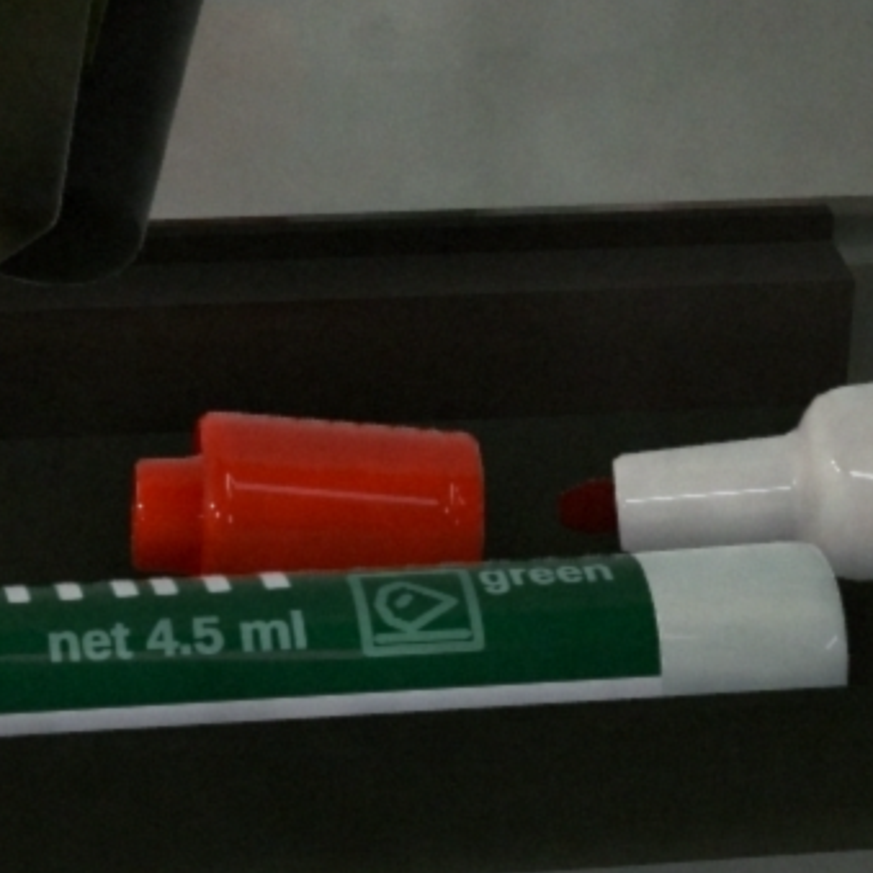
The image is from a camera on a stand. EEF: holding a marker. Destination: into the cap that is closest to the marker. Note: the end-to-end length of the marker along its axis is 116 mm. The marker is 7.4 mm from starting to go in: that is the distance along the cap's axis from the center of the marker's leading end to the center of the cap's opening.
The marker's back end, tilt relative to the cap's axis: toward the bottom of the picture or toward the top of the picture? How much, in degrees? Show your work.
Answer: Leading end at (560, 510)
20 mm back along its center line: (787, 489)
If it were straight, that would be at (783, 514)
The difference has a component of 25.0 px toward the top of the picture
At about 11.37 px/mm, that's 25.0 / 11.37 = 2.2 mm
Its back end leans asin(2.2 / 20) = 6° that way, so its leading end points toward the bottom of the picture
So: 6° up

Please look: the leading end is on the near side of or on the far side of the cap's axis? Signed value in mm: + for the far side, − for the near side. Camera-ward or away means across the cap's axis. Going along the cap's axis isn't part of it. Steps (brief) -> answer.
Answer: Leading end at (560, 510), cap at (472, 520)
Gap along the axis ≈ 7.4 mm
Pushed straight in, it lands at (476, 509)
Its miss has a component of 4.2 px to the near side
Scale that way ≈ 1.54 px/mm
Offset = 4.2 / 1.54 = 2.7 mm
So: -2.7

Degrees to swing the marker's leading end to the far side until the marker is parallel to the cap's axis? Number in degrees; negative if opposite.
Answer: -11

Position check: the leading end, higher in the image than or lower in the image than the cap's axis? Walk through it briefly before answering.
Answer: Leading end at (560, 510), cap at (472, 520)
Gap along the axis ≈ 7.4 mm
Pushed straight in, it lands at (476, 509)
Its miss has a component of 11.7 px toward the top of the picture
Scale that way ≈ 11.39 px/mm
Offset = 11.7 / 11.39 = 1.0 mm
So: higher
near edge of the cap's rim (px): (482, 521)
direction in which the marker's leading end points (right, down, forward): [-0.99, 0.09, 0.05]
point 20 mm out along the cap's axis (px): (695, 524)
